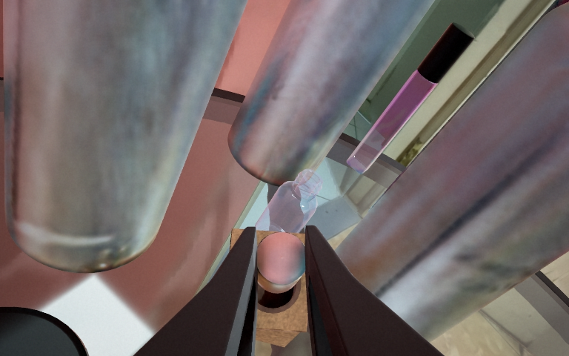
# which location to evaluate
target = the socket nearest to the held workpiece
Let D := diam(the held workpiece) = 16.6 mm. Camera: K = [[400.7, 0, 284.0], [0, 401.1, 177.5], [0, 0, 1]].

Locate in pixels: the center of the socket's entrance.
(272, 283)
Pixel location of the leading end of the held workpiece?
(277, 269)
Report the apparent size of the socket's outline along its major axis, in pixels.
48 px
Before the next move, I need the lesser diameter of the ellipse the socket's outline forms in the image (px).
47 px
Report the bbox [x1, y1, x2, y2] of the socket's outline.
[249, 259, 296, 308]
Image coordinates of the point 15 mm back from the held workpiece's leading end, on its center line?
(280, 261)
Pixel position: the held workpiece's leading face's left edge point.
(253, 269)
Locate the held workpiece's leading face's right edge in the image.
(299, 269)
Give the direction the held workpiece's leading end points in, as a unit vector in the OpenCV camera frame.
[-0.08, 0.38, 0.92]
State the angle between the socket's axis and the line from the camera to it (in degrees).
7°
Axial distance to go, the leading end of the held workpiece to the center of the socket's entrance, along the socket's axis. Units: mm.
Unclear when looking along the axis: about 9 to 27 mm. A look from the side would help.
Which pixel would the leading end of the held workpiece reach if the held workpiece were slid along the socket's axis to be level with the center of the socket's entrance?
(275, 276)
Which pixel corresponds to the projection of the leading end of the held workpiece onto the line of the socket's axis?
(274, 277)
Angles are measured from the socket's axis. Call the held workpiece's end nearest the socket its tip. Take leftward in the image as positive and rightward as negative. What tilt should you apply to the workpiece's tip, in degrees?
-2°
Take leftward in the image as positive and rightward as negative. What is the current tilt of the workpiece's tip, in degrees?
2°
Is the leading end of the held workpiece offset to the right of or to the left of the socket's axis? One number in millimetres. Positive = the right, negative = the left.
0.9
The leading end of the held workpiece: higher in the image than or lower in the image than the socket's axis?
Higher
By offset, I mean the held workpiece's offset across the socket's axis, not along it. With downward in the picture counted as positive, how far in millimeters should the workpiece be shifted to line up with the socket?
+2.9 mm
